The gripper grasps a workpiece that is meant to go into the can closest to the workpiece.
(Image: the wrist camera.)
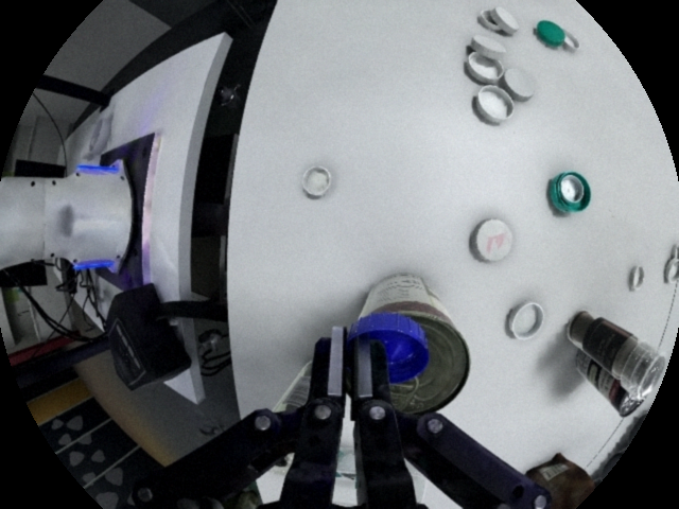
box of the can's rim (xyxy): [340, 314, 469, 418]
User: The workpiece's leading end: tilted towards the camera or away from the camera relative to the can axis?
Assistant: towards
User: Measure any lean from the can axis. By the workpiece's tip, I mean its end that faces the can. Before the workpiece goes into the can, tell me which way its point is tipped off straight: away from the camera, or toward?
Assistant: Toward
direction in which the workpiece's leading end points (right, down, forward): [0.22, -0.43, 0.87]
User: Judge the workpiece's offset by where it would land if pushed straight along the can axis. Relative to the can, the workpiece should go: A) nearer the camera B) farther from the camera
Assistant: B
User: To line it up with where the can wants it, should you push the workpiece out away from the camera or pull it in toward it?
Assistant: Push out
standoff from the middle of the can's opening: 8 mm
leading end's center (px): [386, 341]
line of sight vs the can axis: 35 degrees
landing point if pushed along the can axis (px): [387, 334]
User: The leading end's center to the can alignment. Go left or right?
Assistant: right
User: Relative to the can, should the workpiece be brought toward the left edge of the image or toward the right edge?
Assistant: It should be brought toward the right edge.
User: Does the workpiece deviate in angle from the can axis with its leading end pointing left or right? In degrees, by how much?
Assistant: right, 1 degree
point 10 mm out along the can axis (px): [404, 385]
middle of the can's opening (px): [404, 374]
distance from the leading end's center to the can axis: 27 mm
